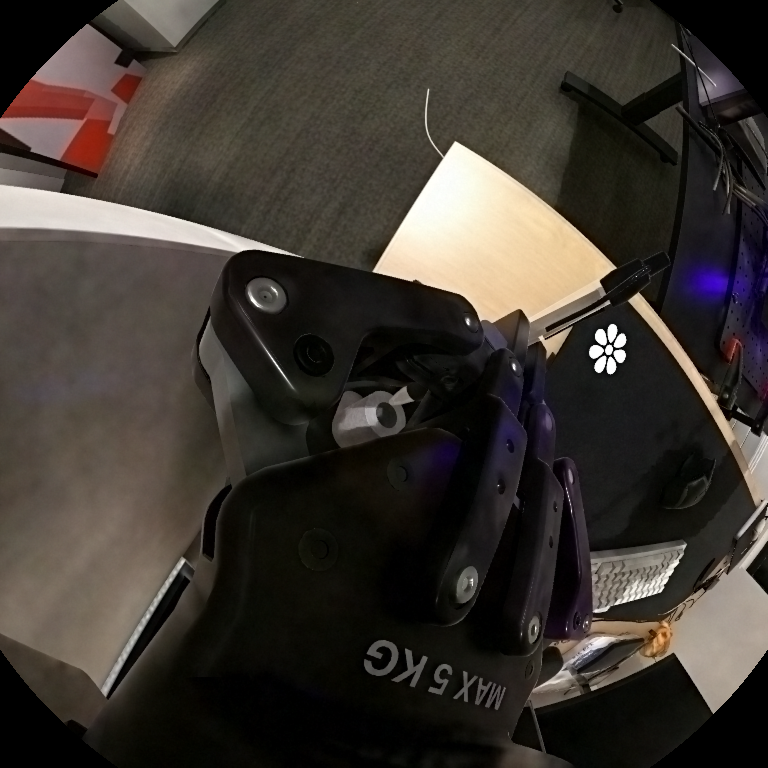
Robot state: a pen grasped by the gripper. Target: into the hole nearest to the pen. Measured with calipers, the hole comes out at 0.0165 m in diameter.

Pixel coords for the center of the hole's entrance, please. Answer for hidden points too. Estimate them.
[386, 415]

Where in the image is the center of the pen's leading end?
[391, 402]

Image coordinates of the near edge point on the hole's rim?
[377, 419]

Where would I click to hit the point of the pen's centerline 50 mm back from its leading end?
[467, 364]

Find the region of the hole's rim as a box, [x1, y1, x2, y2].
[375, 402, 397, 428]

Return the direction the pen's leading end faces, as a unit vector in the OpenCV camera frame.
[-0.64, 0.36, 0.68]

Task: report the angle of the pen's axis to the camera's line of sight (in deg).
47 deg

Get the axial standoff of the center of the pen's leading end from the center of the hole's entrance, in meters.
0.023 m

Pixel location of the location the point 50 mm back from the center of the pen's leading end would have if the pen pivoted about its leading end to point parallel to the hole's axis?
[466, 365]

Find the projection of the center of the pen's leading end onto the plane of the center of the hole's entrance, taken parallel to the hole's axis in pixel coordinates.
[365, 414]

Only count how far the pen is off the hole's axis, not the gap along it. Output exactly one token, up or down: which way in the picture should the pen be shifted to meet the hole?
down

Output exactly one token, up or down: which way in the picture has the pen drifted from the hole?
up

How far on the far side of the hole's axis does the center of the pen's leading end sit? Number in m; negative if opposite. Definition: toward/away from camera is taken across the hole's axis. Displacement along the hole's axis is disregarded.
-0.015

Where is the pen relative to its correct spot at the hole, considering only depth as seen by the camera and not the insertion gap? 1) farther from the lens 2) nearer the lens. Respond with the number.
2

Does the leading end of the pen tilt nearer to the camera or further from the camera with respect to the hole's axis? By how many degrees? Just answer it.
Nearer, 1 deg

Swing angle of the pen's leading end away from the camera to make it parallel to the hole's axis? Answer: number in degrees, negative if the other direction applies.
1
